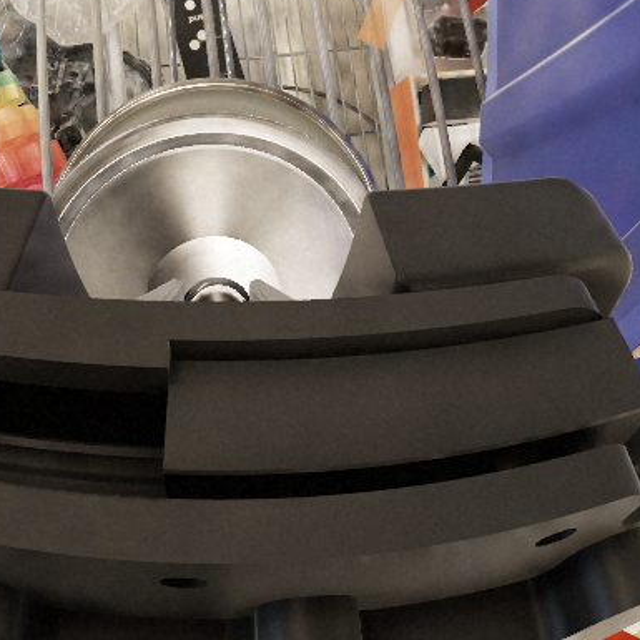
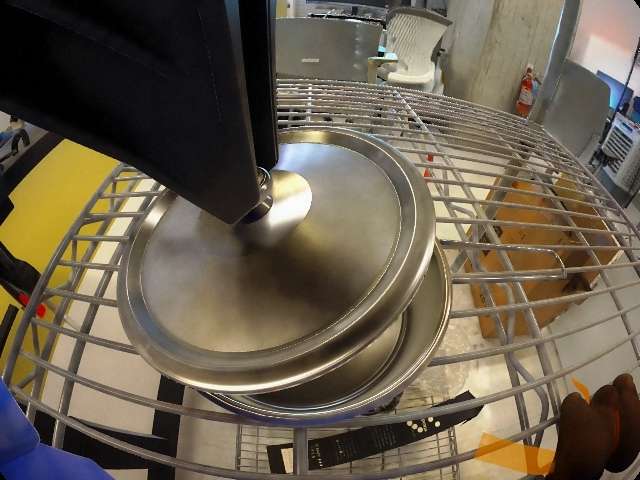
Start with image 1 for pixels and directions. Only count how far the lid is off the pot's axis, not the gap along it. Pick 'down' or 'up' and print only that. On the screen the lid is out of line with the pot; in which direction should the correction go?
up

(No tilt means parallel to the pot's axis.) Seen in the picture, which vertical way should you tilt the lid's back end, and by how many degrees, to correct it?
Up, 13°

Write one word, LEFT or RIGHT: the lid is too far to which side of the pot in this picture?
LEFT

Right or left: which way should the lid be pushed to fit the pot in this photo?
It should be pushed to the right.

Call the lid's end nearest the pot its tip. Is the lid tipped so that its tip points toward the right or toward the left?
Its tip points toward the left.

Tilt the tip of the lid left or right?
Right
